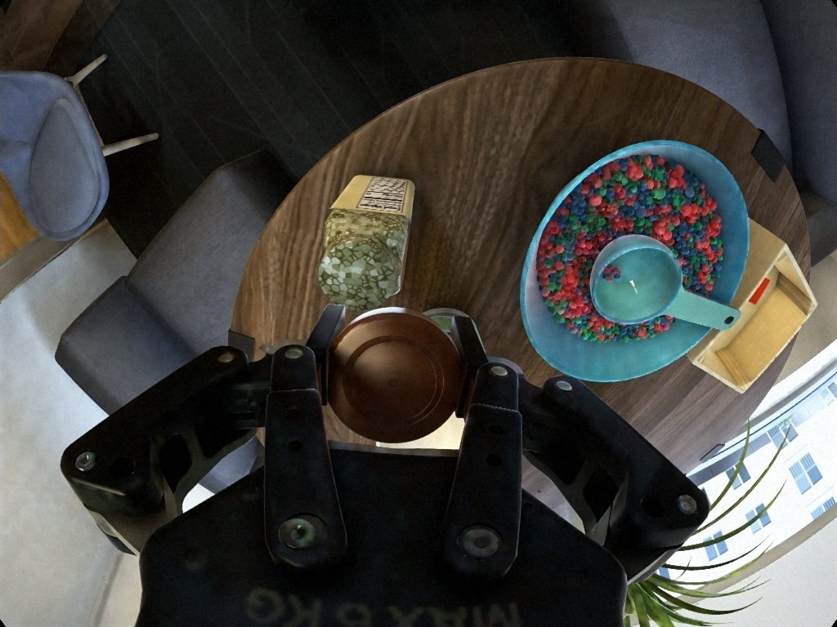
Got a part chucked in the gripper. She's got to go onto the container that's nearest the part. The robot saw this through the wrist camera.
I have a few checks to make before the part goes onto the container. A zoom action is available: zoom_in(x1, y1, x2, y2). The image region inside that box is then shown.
zoom_in(270, 160, 600, 490)
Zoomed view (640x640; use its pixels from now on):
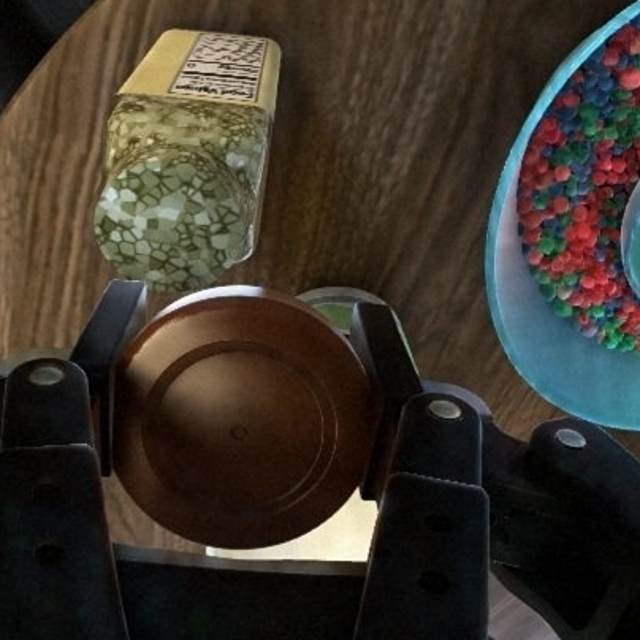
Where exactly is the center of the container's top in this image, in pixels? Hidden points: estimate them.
(165, 234)
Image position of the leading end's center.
(241, 410)
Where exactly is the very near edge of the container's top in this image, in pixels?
(178, 160)
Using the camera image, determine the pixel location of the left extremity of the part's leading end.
(117, 382)
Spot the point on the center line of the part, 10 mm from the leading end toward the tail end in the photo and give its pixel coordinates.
(239, 430)
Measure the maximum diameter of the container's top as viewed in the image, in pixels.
161 px
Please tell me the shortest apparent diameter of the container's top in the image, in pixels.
136 px
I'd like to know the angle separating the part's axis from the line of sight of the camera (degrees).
19 degrees
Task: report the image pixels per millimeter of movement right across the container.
4.4
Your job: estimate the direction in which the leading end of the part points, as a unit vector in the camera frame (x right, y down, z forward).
[-0.04, -0.16, 0.99]
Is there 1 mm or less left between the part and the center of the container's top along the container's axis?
No
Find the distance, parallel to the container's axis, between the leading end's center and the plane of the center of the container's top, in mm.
45.4 mm
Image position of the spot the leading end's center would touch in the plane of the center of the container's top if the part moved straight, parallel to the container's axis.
(256, 268)
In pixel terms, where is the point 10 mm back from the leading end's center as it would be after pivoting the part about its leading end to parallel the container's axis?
(236, 453)
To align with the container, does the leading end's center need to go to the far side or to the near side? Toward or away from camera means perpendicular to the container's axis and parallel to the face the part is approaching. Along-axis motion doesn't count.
Near side
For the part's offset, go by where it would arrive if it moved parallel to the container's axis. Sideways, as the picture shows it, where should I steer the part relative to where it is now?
Further left
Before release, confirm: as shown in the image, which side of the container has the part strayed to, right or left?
Right
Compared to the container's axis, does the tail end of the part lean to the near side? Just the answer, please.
Yes
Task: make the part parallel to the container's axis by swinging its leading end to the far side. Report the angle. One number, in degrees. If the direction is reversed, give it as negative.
-26
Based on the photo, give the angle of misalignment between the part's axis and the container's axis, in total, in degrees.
27 degrees
